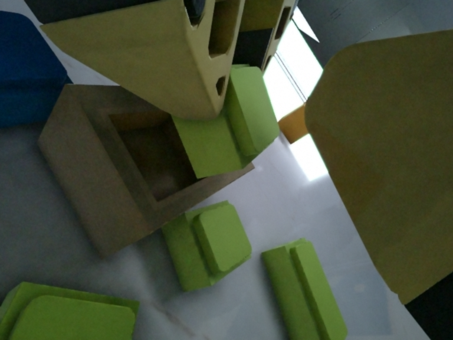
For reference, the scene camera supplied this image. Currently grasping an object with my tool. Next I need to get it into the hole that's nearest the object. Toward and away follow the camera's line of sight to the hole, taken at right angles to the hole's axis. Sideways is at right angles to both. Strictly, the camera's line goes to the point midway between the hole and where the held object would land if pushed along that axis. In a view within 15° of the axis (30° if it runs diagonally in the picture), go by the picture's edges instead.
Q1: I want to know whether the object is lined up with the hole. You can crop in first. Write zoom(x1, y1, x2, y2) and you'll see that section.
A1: zoom(20, 10, 280, 270)
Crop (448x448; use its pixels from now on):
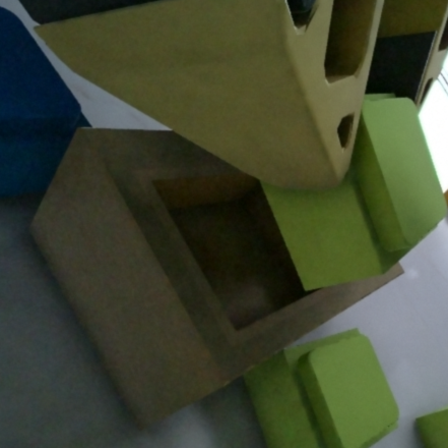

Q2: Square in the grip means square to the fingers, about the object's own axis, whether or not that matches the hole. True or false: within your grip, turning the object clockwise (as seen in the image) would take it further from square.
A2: True

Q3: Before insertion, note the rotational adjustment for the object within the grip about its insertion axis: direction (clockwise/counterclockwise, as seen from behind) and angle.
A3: Counterclockwise, 8.2°

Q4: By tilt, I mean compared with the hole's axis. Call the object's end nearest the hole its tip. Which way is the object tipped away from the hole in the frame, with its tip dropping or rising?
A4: rising

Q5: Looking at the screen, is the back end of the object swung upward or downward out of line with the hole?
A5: downward

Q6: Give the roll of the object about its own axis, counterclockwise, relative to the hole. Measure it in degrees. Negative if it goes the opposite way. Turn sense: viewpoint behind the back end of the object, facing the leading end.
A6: +6.7

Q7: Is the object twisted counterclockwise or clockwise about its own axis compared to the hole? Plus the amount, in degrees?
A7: 6.7 degrees counterclockwise

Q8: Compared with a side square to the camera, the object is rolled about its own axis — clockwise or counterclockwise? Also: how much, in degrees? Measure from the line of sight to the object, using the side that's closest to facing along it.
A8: 1.3 degrees counterclockwise

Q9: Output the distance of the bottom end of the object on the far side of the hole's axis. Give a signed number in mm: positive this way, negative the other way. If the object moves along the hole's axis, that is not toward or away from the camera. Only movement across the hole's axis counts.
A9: +12.3

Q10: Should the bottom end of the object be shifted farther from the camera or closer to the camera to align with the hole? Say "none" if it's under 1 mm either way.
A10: Closer

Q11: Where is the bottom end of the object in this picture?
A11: (318, 200)

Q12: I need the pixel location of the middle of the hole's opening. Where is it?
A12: (254, 238)

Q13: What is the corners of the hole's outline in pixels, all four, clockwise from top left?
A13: (150, 180), (268, 171), (333, 282), (235, 331)

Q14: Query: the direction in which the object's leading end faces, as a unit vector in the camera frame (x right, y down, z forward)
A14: [-0.81, 0.17, 0.56]

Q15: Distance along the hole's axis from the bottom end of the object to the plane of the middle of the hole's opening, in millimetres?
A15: 11.1 mm

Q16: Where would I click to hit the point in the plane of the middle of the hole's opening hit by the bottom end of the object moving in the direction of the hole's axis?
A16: (288, 224)
